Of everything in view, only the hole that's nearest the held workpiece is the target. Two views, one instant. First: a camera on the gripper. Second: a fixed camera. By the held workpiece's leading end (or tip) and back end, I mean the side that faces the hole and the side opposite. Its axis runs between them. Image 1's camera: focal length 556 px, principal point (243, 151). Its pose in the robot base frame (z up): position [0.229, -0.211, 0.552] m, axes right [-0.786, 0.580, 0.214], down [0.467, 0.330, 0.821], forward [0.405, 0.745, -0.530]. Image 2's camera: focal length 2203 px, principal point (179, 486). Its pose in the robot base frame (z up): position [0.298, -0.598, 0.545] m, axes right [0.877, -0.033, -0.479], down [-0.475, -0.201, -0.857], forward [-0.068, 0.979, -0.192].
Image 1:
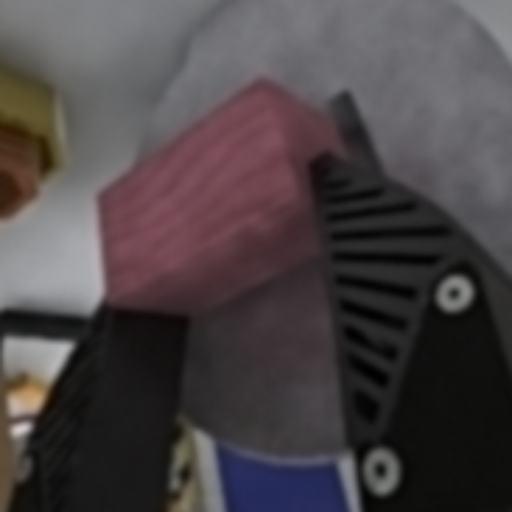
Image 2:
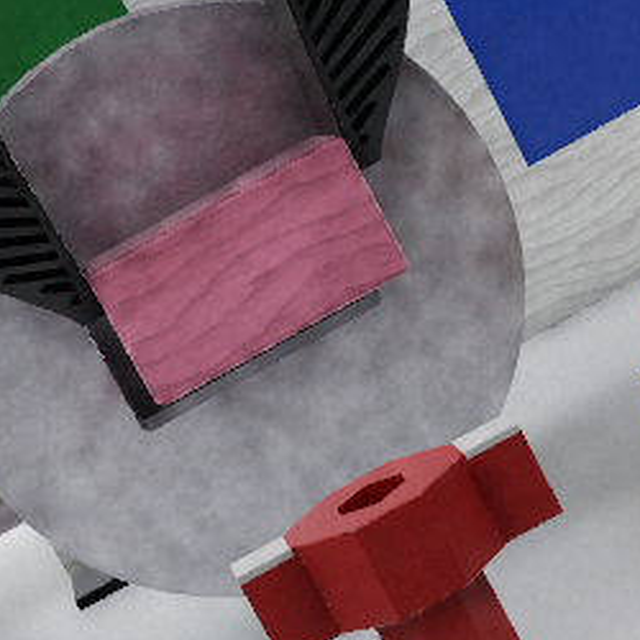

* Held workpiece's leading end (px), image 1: (262, 221)
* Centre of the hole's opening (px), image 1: (275, 190)
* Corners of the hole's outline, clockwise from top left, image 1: (188, 189), (348, 86), (392, 191), (206, 288)
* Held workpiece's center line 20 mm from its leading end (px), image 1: (216, 206)
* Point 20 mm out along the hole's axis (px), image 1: (232, 171)
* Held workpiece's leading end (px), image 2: (233, 262)
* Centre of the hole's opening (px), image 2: (229, 304)
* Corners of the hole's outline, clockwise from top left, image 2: (73, 306), (314, 171), (384, 302), (145, 435)
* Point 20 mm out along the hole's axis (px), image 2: (238, 312)
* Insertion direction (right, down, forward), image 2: [-0.08, -0.17, 0.98]
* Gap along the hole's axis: 3.3 mm
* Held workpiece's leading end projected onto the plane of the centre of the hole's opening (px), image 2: (231, 261)
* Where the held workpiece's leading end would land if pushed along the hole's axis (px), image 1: (268, 223)
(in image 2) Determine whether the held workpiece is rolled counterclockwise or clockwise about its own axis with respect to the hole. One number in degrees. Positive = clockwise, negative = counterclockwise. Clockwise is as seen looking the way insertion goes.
0
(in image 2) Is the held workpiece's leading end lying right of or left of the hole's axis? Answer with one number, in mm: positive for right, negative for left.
0.5
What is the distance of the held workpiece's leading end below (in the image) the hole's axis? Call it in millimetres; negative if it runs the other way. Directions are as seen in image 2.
-10.2
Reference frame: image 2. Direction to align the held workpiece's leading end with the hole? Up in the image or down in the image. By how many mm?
10.2 mm down
